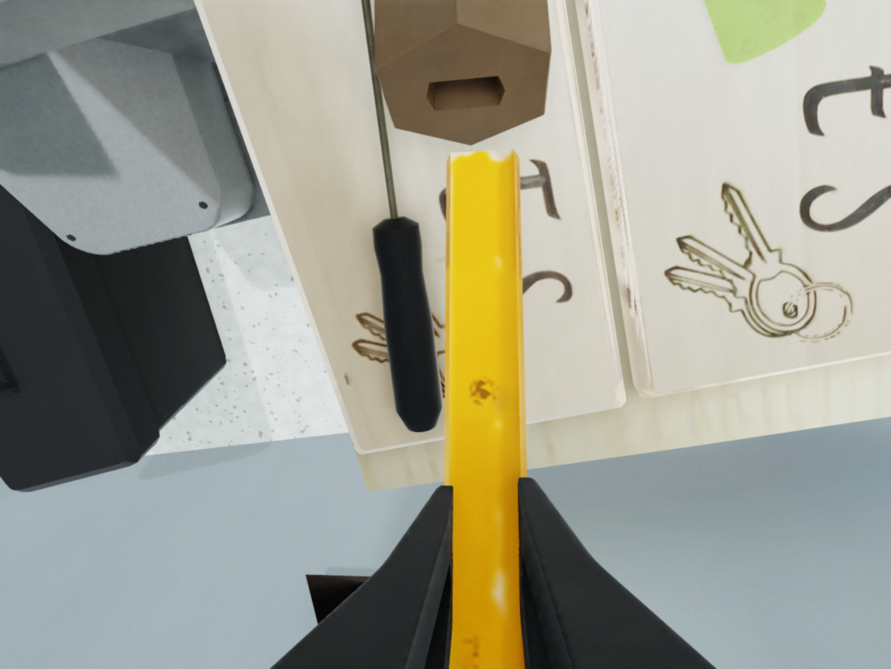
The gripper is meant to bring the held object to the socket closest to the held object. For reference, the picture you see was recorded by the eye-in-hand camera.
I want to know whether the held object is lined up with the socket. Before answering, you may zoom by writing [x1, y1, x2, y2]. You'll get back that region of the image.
[230, 0, 720, 490]
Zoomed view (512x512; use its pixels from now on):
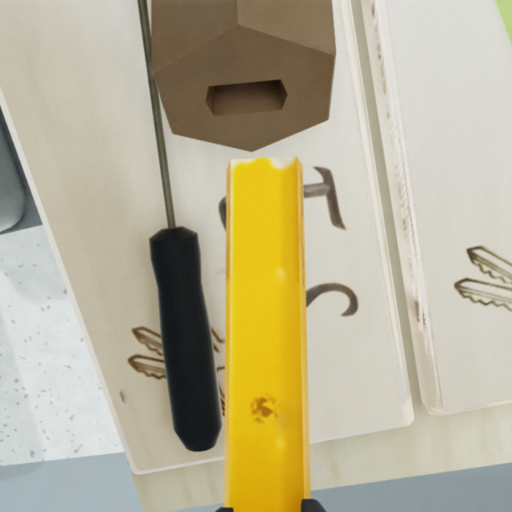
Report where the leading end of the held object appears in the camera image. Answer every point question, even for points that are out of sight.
(264, 167)
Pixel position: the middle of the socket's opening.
(246, 98)
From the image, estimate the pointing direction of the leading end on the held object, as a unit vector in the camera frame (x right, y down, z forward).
[0.01, -0.98, 0.21]
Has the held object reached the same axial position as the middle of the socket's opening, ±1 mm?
no
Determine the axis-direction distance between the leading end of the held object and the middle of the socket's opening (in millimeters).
26 mm
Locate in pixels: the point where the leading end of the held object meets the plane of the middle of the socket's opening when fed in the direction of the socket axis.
(259, 68)
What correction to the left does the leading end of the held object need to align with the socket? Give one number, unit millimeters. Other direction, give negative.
4
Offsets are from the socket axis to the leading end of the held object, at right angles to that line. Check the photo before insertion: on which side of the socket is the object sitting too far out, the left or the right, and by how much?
The right, 4 mm
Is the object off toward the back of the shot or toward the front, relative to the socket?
Toward the front
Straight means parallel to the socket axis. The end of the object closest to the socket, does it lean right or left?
It leans right.
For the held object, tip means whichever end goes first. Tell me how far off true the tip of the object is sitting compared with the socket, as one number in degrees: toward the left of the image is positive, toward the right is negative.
-2°
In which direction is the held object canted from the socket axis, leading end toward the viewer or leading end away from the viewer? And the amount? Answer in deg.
toward, 1°
